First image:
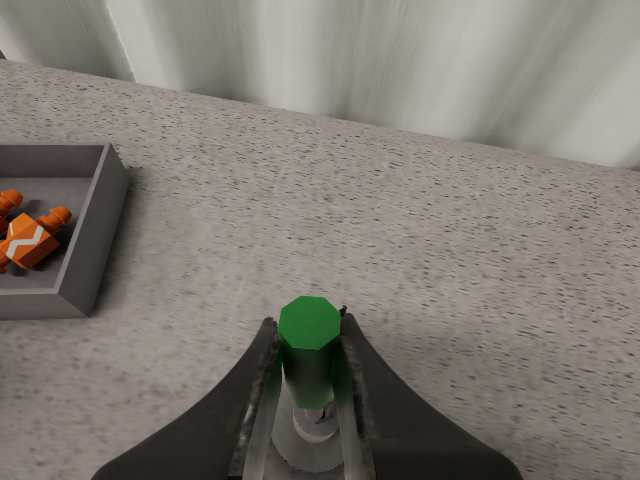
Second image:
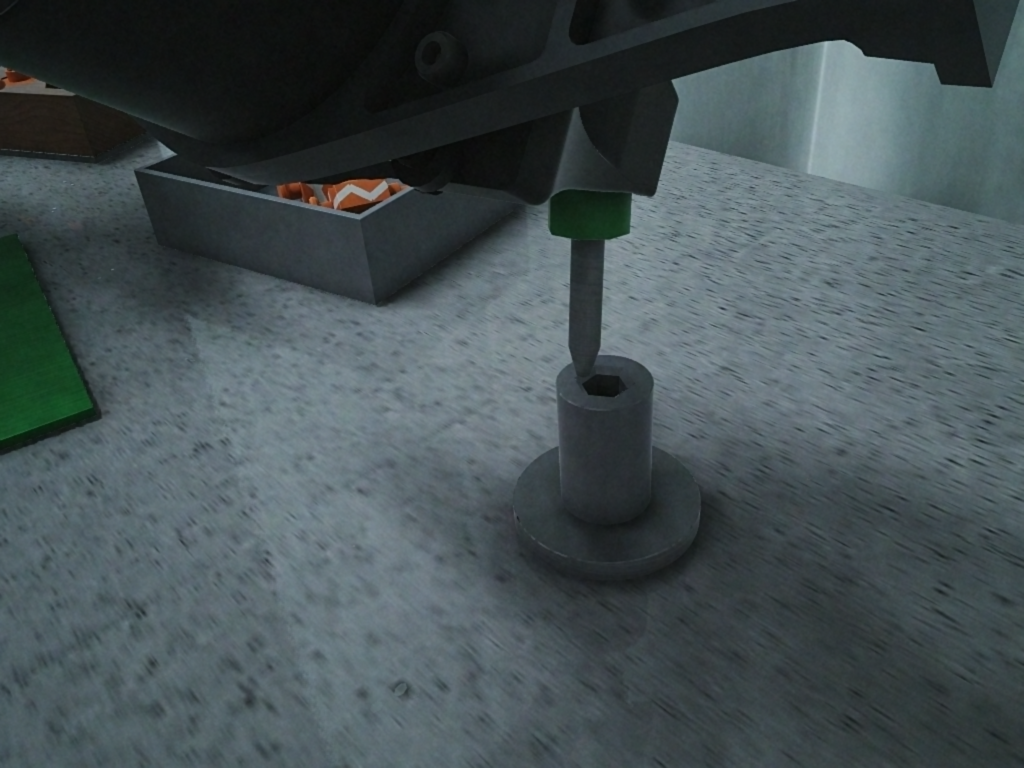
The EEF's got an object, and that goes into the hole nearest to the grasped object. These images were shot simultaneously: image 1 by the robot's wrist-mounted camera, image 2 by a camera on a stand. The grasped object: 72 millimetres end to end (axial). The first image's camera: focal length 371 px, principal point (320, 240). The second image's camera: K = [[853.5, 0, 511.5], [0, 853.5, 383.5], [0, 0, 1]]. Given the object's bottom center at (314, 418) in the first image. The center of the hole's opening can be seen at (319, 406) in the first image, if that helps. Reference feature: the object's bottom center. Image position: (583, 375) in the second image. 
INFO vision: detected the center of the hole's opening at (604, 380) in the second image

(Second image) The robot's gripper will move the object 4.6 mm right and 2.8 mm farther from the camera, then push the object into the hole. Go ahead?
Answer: Not yet. Swing the object's tail end 3.1° left and 12.1° closer to the camera, pivoting on its bottom. Then make that move, and guide it straight in.
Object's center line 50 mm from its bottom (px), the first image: (311, 360)
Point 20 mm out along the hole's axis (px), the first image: (322, 398)
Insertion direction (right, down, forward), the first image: [-0.06, 0.53, 0.84]
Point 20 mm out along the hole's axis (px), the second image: (603, 302)
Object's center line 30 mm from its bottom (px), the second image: (587, 240)
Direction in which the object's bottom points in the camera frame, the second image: [0.00, 0.92, 0.39]
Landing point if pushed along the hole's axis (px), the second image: (583, 388)
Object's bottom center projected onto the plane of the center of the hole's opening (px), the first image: (313, 419)
